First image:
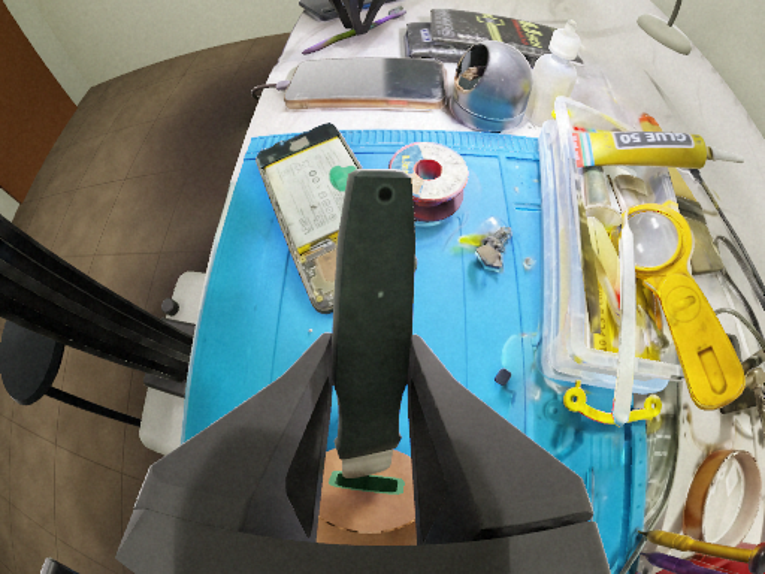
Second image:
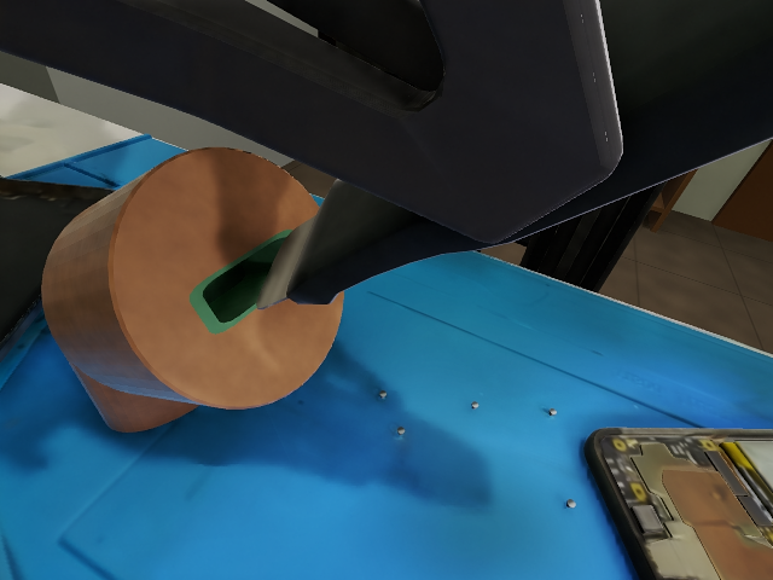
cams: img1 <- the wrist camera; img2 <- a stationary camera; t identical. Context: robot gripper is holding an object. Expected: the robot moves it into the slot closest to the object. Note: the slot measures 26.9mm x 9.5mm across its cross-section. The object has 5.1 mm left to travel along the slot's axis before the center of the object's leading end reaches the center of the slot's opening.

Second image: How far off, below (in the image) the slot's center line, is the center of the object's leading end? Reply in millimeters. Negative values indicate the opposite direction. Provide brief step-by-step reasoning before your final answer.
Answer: Leading end at (270, 271), slot at (257, 276)
Gap along the axis ≈ 5.1 mm
Pushed straight in, it lands at (256, 274)
Its miss has a component of 2.4 px toward the top of the picture
Scale that way ≈ 4.42 px/mm
Offset = 2.4 / 4.42 = 0.5 mm
Final answer: -0.5

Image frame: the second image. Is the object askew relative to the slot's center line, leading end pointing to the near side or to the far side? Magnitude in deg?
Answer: 5° to the far side

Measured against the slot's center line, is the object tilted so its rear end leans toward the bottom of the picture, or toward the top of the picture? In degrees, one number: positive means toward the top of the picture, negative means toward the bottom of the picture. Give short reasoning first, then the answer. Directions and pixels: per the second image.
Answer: Leading end at (270, 271)
50 mm back along its center line: (457, 170)
If it were straight, that would be at (485, 231)
The difference has a component of 62.9 px toward the top of the picture
At about 7.25 px/mm, that's 62.9 / 7.25 = 8.7 mm
Its rear end leans asin(8.7 / 50) = 10° that way, so its leading end points toward the bottom of the picture
Final answer: +10

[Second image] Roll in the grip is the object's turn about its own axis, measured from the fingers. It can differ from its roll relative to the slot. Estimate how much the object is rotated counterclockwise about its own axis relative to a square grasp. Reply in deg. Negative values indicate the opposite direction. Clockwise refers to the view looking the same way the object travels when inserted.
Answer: +19

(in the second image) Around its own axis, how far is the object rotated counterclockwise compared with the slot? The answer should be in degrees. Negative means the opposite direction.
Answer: +26

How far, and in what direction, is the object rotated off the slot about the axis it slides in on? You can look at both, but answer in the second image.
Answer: 26 degrees counterclockwise
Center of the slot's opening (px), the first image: (366, 482)
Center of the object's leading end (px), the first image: (366, 475)
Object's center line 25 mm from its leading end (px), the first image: (368, 436)
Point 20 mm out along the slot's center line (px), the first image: (368, 447)
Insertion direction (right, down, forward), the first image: [-0.06, 0.98, 0.20]
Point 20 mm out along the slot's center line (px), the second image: (318, 265)
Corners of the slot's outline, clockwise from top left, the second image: (198, 289), (286, 232), (303, 266), (223, 328)
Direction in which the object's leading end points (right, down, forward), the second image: [-0.70, 0.24, 0.67]
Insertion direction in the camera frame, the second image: [-0.80, 0.09, 0.60]
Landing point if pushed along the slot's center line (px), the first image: (366, 483)

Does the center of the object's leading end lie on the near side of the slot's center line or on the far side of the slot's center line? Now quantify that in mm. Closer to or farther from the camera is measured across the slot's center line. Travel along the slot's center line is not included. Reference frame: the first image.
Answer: 0.6 mm to the near side
